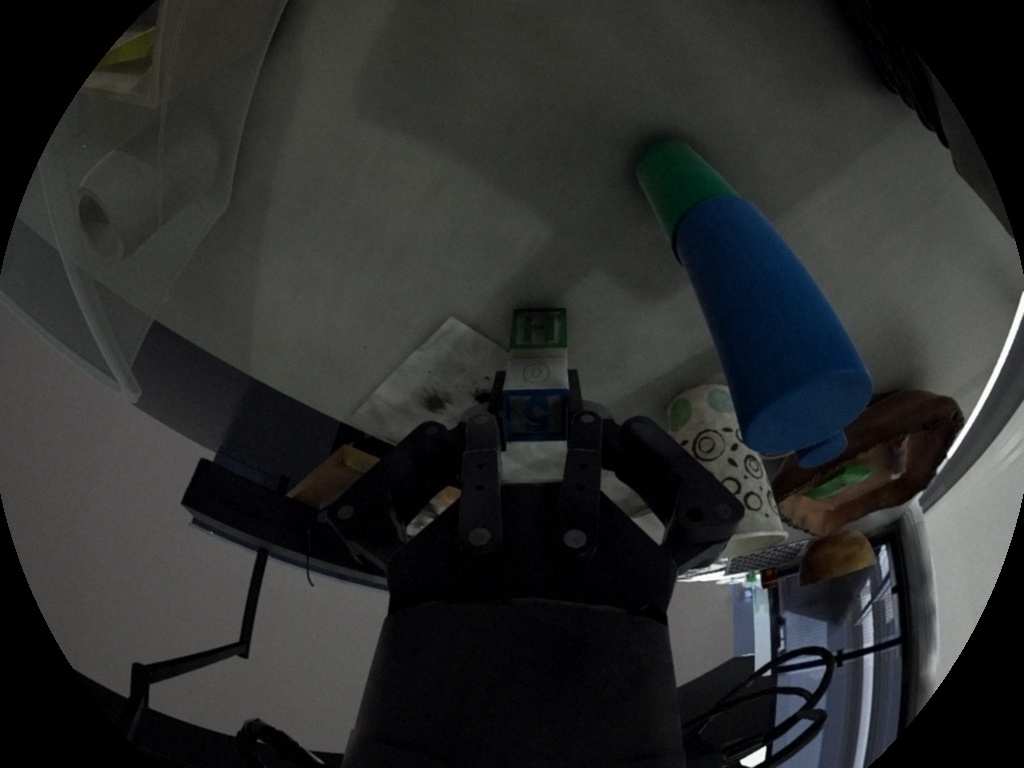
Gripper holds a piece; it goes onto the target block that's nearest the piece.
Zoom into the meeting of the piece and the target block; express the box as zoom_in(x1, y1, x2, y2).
zoom_in(450, 320, 600, 470)
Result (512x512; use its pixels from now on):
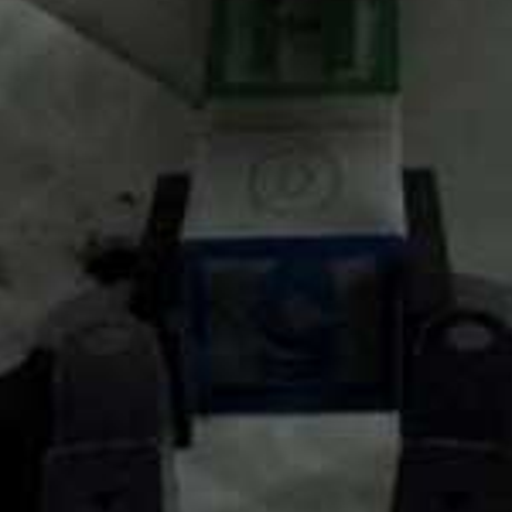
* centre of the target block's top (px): [305, 163]
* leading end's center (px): [301, 217]
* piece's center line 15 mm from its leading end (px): [299, 272]
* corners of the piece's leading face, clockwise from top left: [198, 133], [396, 129], [395, 295], [213, 298]
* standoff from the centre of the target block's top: 8 mm
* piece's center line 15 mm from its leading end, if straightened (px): [296, 300]
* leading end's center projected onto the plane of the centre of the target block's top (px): [303, 176]

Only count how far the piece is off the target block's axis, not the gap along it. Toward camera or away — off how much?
3 mm away from the camera.

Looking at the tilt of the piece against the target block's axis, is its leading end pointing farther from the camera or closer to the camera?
farther

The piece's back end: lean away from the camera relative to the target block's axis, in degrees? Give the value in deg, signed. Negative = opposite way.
-22
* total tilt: 22°
